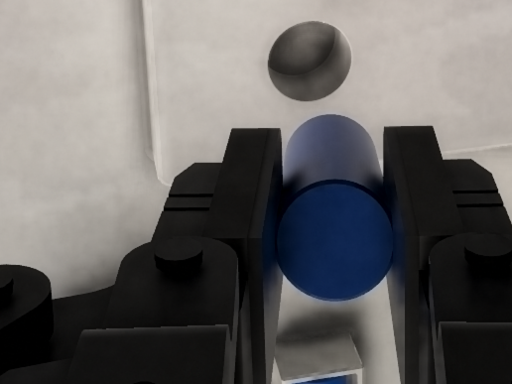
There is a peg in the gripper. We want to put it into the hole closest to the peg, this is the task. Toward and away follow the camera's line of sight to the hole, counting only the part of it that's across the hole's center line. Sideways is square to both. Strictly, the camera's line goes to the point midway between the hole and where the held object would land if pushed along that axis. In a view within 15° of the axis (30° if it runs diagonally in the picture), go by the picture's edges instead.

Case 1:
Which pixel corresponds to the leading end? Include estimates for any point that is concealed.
(330, 159)
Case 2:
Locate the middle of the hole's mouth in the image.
(310, 61)
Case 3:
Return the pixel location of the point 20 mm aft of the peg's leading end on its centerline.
(332, 187)
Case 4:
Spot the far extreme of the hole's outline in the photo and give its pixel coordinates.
(328, 95)
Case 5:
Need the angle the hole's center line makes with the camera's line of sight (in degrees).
25
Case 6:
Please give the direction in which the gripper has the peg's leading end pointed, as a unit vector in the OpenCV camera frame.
[0.00, -0.04, 1.00]
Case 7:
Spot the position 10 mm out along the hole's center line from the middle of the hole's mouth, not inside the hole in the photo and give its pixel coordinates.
(321, 80)
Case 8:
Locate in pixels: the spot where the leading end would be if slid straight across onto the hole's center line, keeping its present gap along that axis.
(353, 133)
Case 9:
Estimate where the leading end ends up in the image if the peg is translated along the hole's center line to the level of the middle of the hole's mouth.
(291, 84)
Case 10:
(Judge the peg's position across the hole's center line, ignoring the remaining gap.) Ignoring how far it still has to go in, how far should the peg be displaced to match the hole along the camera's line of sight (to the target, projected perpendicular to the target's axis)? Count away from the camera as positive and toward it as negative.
-2 mm
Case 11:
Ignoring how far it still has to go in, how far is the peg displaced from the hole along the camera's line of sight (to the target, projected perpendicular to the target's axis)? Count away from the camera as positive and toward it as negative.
+2 mm
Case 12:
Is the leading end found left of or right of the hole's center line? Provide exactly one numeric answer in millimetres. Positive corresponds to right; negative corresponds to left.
-5
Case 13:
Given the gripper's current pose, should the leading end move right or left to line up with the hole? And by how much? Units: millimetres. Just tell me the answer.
5 mm right
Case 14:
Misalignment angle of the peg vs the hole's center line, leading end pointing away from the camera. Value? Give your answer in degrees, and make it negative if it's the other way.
19
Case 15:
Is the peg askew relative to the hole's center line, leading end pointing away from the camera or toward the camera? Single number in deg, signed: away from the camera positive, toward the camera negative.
19
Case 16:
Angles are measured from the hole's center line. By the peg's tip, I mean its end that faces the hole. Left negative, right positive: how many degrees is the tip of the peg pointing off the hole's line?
5°
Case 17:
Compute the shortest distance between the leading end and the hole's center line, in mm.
6
